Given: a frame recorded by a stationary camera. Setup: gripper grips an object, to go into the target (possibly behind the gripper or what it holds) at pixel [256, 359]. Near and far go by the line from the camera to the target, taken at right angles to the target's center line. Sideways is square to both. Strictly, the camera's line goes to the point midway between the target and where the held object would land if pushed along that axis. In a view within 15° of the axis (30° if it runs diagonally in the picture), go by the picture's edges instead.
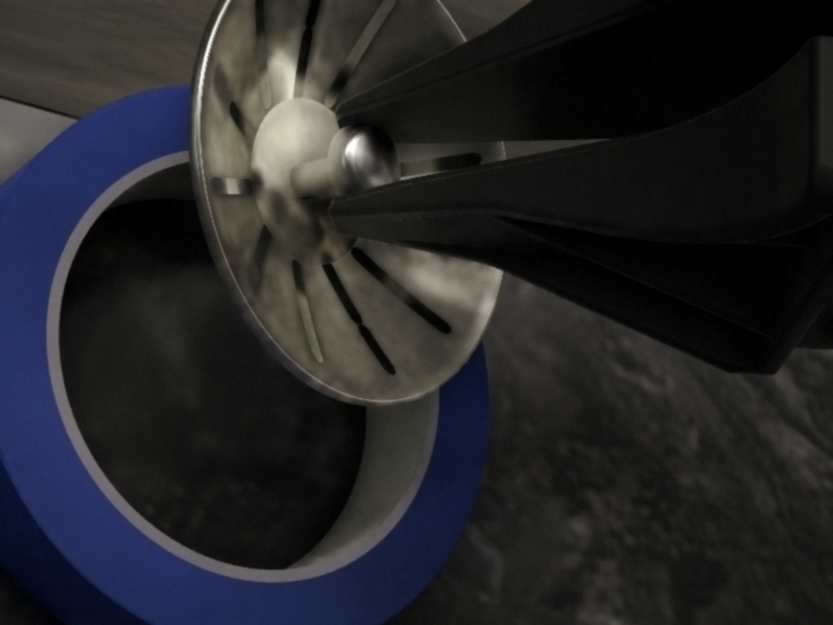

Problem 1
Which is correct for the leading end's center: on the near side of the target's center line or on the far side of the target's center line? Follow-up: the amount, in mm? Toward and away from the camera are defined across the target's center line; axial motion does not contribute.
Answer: far side, 17.5 mm
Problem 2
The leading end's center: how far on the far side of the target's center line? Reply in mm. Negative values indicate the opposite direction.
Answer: 17.5
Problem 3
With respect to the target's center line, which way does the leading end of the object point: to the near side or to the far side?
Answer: near side
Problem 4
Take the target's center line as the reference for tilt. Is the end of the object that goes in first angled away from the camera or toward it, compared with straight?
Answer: toward
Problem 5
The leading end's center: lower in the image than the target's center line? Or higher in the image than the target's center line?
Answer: higher
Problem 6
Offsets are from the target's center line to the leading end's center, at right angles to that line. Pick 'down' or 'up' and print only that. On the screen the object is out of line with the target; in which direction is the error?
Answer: up
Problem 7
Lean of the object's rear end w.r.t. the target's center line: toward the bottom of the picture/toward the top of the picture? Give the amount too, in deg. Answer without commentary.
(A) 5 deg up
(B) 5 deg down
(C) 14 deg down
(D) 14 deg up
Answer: C
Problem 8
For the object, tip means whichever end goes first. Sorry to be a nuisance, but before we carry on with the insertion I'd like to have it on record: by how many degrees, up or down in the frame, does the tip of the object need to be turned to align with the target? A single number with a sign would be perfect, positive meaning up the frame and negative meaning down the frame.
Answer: -14°
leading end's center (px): (301, 183)
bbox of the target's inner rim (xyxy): [60, 159, 430, 568]
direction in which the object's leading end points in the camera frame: [-0.77, 0.11, 0.62]
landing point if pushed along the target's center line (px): (262, 207)
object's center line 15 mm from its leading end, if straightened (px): (346, 156)
